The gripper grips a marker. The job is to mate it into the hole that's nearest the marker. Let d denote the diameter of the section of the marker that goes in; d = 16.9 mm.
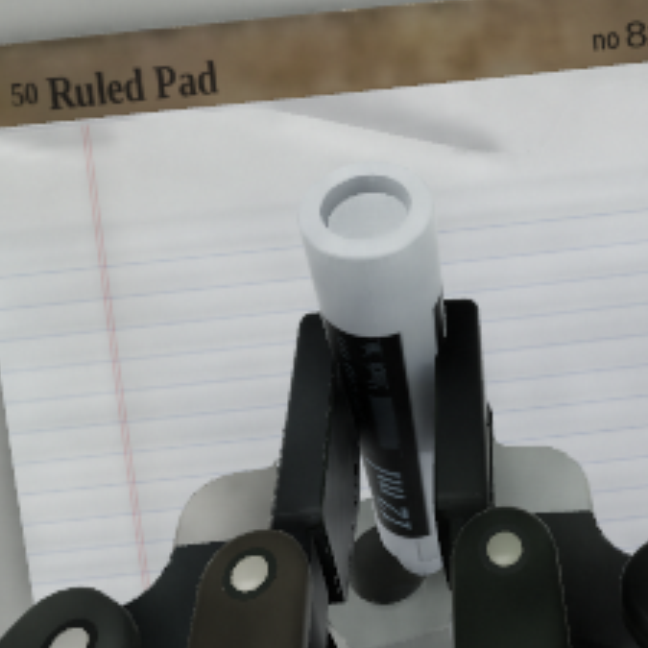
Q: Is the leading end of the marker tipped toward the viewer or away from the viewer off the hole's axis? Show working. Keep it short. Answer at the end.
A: If it were straight, the marker would be seen about 30° from end-on
It's seen about 23° from end-on
Its tail end leans 30 - 23 = 7° toward the viewer, so its leading end points away from the viewer
=> Away
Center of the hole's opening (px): (387, 561)
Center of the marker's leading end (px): (424, 545)
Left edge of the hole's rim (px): (346, 573)
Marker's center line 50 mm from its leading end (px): (403, 425)
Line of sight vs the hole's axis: 30°
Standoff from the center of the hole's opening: 3.5 mm
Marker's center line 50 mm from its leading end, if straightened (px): (398, 392)
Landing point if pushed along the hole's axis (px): (425, 554)
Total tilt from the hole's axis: 8°
